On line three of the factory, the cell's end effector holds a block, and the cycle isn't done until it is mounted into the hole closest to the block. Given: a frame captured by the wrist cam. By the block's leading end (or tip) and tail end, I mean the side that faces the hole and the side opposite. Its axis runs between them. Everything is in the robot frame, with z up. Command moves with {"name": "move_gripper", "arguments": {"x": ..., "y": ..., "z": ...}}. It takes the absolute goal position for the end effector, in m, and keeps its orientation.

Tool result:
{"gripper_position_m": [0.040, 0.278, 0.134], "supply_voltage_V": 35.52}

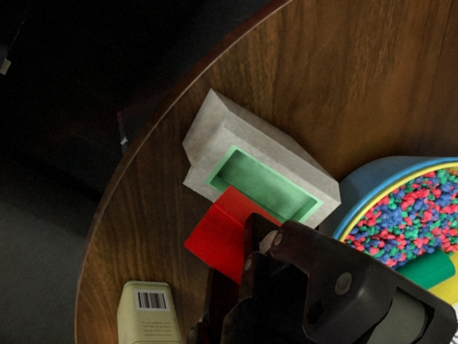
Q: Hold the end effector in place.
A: {"name": "move_gripper", "arguments": {"x": 0.040, "y": 0.278, "z": 0.134}}
